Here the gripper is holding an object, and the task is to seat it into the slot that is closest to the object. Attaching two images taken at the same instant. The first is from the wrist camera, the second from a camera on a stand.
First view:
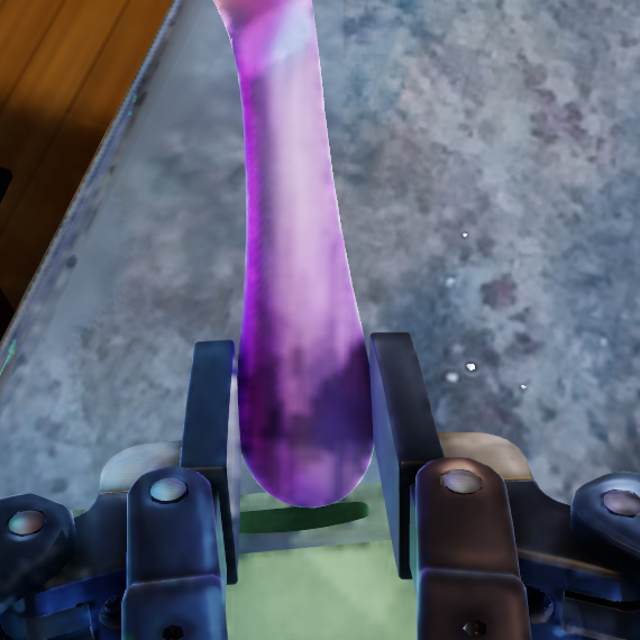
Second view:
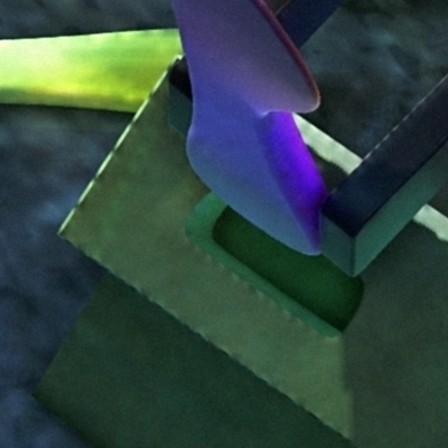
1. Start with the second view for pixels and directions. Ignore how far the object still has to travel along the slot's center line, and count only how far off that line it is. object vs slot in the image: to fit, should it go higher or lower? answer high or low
low
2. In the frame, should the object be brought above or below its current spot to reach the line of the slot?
Below
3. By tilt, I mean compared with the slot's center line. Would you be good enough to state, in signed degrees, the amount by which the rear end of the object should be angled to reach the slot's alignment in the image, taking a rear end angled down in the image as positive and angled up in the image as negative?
+10°
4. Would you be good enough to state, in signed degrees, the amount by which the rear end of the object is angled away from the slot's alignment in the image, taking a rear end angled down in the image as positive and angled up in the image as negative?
-10°
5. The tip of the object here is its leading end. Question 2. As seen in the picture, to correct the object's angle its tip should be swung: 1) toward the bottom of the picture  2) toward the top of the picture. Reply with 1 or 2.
2
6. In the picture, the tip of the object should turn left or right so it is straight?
right
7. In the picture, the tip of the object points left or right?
left
